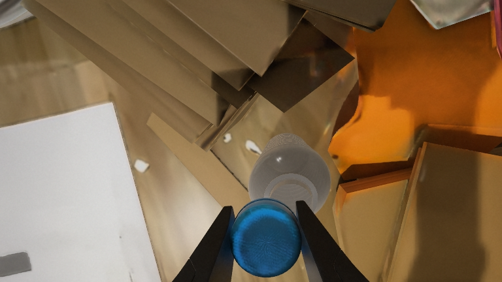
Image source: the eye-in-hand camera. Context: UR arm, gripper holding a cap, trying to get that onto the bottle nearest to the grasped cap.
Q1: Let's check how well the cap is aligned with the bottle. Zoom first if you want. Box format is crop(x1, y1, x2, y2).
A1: crop(200, 142, 340, 282)
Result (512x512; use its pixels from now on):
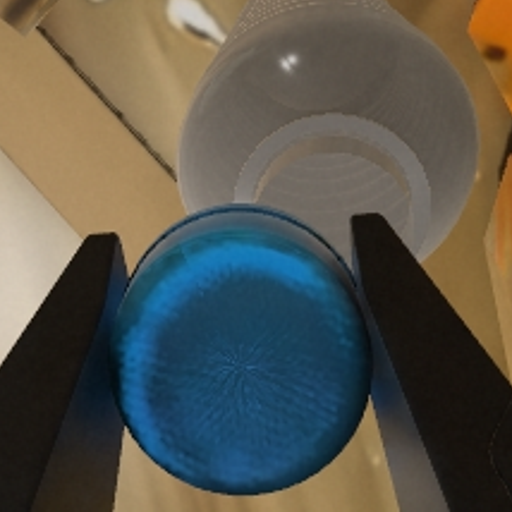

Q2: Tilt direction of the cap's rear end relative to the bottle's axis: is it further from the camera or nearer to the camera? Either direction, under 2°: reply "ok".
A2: Nearer

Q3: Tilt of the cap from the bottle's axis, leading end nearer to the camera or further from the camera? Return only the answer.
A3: Further

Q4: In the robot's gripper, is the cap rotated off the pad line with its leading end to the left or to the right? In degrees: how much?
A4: 1° left

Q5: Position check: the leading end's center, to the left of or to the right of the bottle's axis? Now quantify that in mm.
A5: 14.1 mm left

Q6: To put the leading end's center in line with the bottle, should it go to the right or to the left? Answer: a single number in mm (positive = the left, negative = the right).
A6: -14.1

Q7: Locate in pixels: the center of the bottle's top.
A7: (332, 230)

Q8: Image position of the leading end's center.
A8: (242, 325)

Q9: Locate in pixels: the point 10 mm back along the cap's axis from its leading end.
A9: (241, 349)

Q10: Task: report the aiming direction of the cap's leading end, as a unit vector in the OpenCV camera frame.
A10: [0.07, 0.03, 1.00]

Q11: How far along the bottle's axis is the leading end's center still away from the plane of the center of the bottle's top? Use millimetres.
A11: 32.6 mm

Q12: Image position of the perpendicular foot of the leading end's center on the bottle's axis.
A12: (351, 320)

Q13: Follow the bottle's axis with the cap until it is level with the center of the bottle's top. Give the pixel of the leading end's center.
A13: (245, 235)
